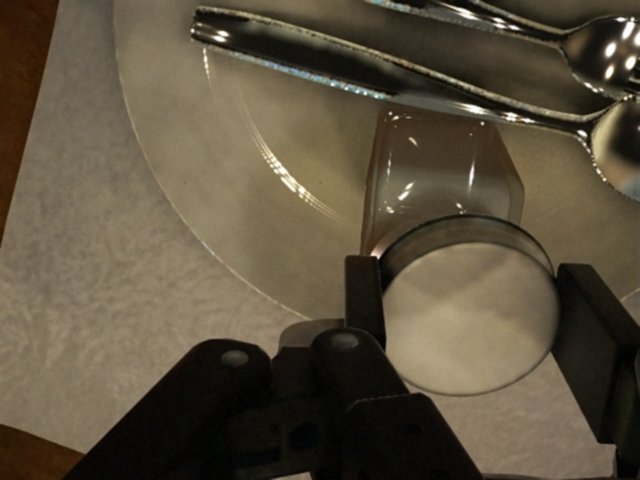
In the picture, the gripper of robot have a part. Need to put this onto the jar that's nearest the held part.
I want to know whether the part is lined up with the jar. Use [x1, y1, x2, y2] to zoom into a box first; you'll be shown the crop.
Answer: [310, 150, 640, 480]
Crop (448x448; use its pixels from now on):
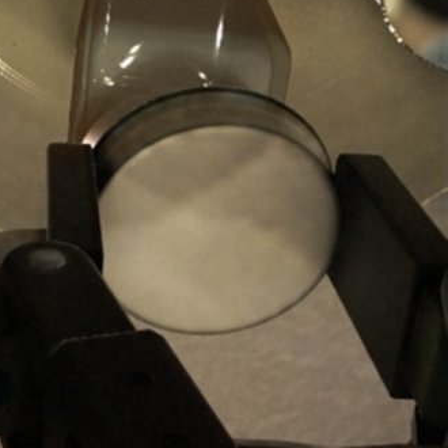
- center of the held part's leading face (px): (203, 198)
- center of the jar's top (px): (176, 184)
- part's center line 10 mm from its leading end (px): (212, 232)
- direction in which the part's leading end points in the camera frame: [0.01, -0.47, 0.88]

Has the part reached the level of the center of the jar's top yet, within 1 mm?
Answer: no
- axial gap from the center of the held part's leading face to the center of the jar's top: 7 mm
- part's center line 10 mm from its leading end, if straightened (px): (206, 225)
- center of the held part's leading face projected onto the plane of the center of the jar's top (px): (200, 180)
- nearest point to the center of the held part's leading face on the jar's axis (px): (178, 202)

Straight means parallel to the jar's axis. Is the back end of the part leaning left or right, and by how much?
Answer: Right, 5°

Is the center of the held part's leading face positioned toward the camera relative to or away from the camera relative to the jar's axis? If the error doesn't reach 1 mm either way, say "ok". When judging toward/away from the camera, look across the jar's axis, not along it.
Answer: ok

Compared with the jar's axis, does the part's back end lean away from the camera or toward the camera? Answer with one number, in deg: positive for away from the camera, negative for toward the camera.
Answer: 7

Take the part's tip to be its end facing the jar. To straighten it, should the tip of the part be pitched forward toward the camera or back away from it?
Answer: The tip should be pitched back away from the camera.
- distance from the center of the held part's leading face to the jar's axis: 4 mm
